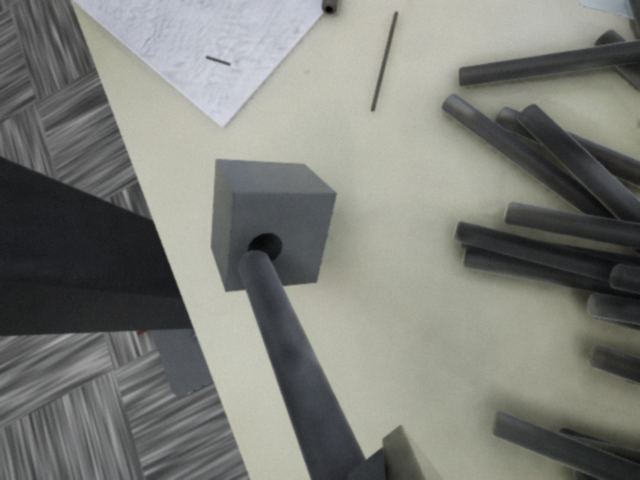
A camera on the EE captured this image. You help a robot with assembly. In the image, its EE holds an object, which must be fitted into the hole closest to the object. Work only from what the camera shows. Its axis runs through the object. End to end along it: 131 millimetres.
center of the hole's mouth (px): [265, 248]
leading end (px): [253, 261]
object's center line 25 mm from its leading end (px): [272, 308]
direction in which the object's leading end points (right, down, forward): [-0.37, -0.50, 0.78]
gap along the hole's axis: 7.6 mm
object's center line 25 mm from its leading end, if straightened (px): [275, 308]
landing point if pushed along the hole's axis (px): [248, 250]

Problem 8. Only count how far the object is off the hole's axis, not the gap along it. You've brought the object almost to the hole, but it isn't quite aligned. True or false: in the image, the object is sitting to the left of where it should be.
True

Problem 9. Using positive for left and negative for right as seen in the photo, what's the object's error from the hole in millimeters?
+5.8 mm

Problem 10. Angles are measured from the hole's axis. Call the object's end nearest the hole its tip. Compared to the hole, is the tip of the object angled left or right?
Right.

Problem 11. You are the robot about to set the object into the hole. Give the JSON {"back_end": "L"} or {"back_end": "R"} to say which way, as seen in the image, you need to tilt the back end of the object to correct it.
{"back_end": "R"}

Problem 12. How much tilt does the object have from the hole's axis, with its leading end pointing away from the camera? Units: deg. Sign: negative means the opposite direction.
1

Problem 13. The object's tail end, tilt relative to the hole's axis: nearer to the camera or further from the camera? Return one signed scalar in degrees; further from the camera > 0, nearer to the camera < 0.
-1

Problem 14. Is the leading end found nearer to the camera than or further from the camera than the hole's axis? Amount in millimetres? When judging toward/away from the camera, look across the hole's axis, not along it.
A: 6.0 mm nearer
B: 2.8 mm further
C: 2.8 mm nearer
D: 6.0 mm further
C

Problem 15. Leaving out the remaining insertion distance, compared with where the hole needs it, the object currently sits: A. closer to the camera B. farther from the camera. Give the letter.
A
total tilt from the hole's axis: 2°
